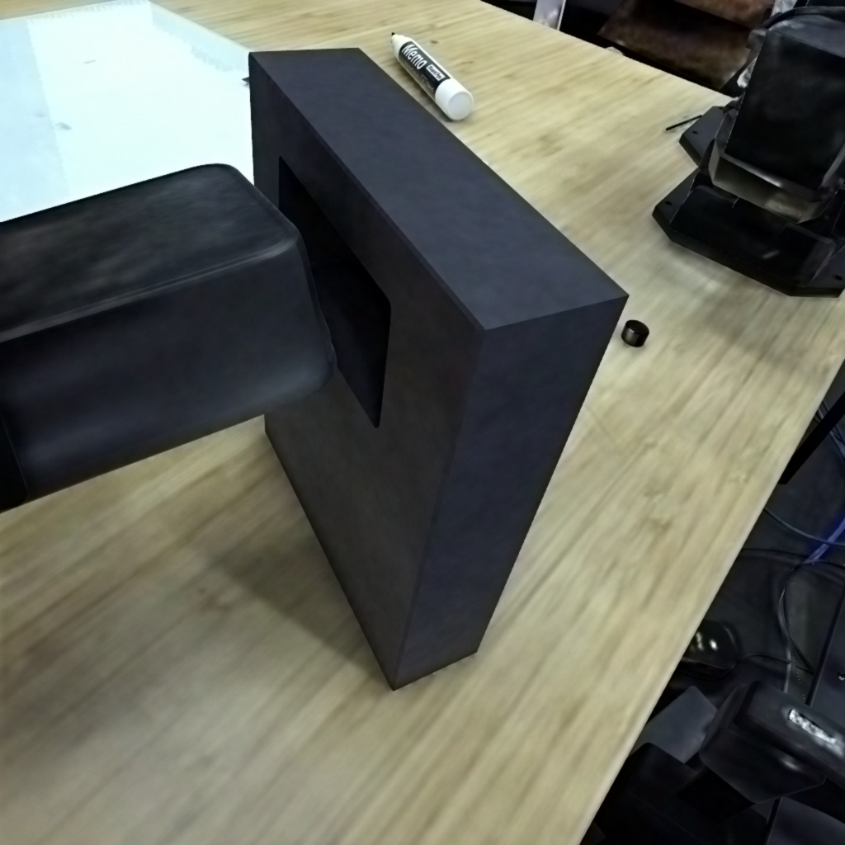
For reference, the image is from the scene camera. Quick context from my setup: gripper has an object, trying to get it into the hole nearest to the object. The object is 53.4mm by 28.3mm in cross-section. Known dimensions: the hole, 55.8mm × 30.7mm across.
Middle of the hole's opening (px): (326, 287)
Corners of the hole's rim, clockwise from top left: (277, 151), (394, 307), (378, 432), (279, 273)
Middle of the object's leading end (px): (287, 260)
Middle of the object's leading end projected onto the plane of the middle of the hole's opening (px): (318, 255)
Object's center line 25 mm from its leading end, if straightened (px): (157, 283)
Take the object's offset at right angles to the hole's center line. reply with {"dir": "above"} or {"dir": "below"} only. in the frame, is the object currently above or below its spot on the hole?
{"dir": "above"}
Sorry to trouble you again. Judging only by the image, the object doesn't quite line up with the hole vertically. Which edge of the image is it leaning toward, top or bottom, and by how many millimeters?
Top, 6.4 mm
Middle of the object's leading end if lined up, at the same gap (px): (296, 293)
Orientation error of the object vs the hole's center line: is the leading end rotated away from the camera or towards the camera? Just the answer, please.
Towards
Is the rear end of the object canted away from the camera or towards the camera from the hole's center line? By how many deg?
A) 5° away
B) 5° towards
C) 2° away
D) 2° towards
A
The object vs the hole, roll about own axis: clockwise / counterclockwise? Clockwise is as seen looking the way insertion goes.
Counterclockwise
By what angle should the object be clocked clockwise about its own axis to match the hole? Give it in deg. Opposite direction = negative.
12
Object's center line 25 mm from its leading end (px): (163, 302)
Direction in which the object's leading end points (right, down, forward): [0.88, -0.38, 0.29]
